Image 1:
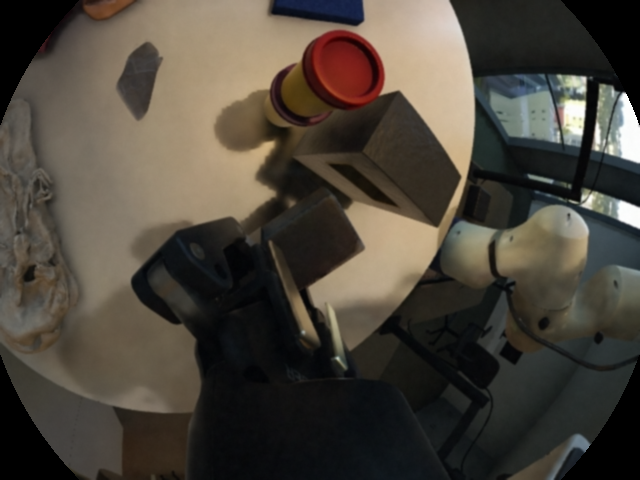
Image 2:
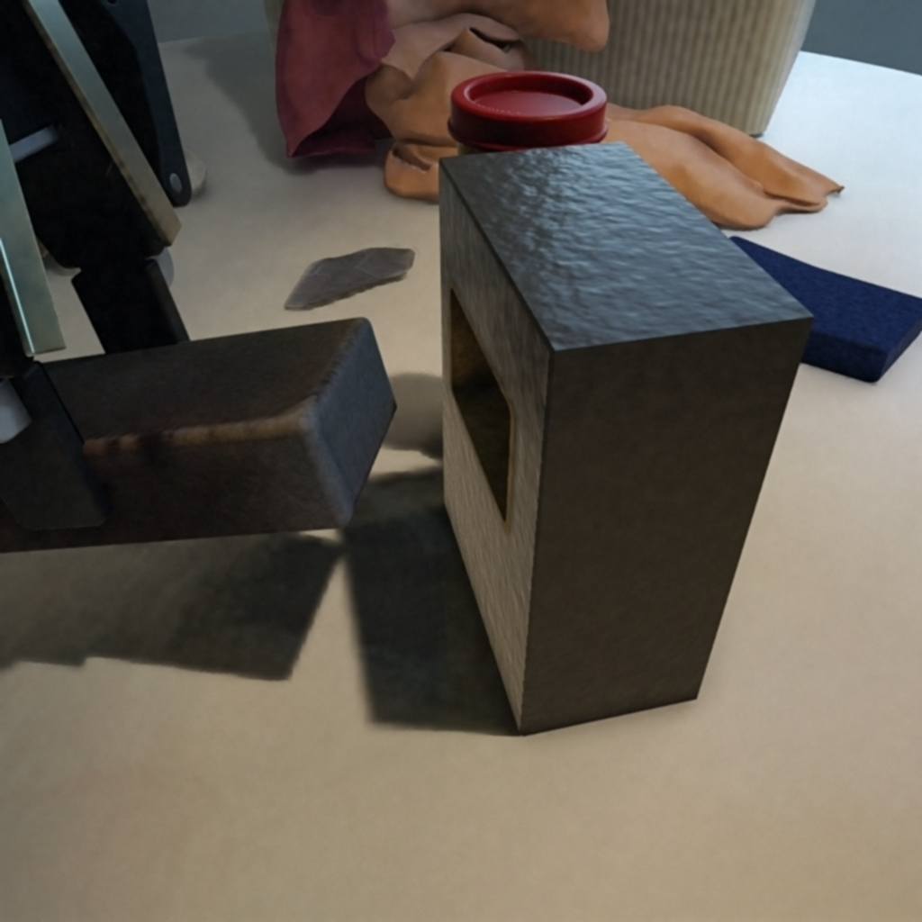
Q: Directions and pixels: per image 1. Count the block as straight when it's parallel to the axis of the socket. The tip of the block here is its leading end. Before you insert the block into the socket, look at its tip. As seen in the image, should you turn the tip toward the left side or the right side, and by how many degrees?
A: The left side, 26 degrees
